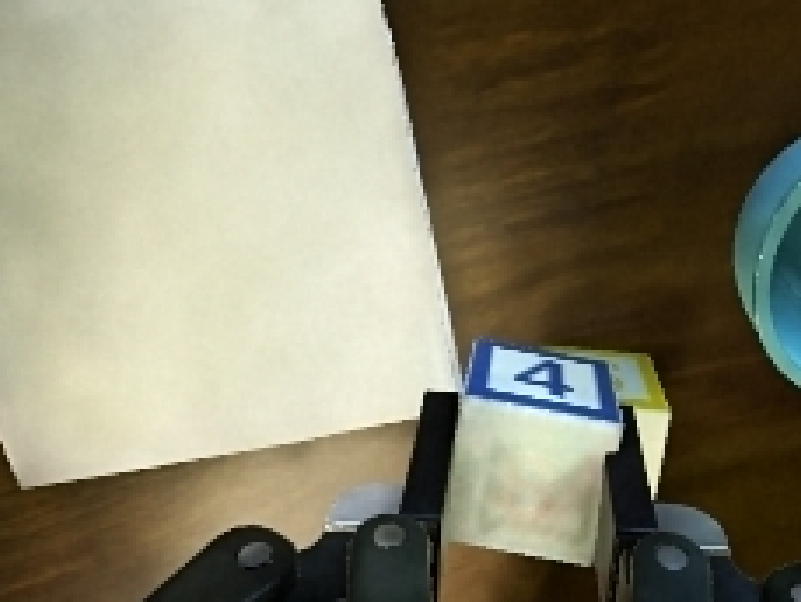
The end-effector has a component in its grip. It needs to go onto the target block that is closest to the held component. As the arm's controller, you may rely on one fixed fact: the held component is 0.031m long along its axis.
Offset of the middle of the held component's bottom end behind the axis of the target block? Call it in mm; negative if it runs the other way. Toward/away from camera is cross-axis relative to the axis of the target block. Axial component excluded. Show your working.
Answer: Leading end at [530, 412], target block at [597, 463]
Gap along the axis ≈ 2.3 mm
Pushed straight on, it lands at [530, 407]
Its miss has a component of 64.3 px toward the viewer
Scale that way ≈ 3.94 px/mm
Offset = 64.3 / 3.94 = 16.3 mm
Answer: -16.3

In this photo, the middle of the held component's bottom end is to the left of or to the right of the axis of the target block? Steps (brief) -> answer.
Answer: Leading end at [530, 412], target block at [597, 463]
Gap along the axis ≈ 2.3 mm
Pushed straight on, it lands at [530, 407]
Its miss has a component of 59.6 px to the left
Scale that way ≈ 4.45 px/mm
Offset = 59.6 / 4.45 = 13.4 mm
Answer: Left

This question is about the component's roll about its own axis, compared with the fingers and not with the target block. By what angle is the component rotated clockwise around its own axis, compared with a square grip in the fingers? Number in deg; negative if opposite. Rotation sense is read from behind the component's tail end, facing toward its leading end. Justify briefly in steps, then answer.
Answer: Across its leading end, its midline runs from [463, 400] to [597, 424]
Square in the fingers, that would run from [462, 407] to [598, 417]
So it's rolled about 6° clockwise
Answer: 6

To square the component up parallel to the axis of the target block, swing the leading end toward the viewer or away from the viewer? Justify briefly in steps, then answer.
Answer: If it were straight, the component would be seen about 29° from end-on
It's seen about 25° from end-on
Its tail end leans 29 - 25 = 4° toward the viewer, so its leading end points away from the viewer
Answer: Toward

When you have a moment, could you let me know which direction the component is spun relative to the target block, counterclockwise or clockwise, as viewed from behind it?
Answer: Clockwise

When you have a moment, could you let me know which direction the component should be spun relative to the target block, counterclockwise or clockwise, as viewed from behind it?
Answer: Counterclockwise

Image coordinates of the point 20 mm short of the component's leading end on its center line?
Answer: [530, 456]

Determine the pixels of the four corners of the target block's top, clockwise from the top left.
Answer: [540, 399], [672, 411], [652, 525], [525, 514]

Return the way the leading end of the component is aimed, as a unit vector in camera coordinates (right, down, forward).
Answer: [0.03, -0.21, 0.98]

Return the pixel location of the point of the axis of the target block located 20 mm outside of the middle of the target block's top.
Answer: [608, 518]

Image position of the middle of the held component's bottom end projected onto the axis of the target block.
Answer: [598, 469]

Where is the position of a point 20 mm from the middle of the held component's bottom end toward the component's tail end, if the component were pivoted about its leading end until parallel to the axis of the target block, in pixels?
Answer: [533, 463]

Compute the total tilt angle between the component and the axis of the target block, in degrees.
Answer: 5
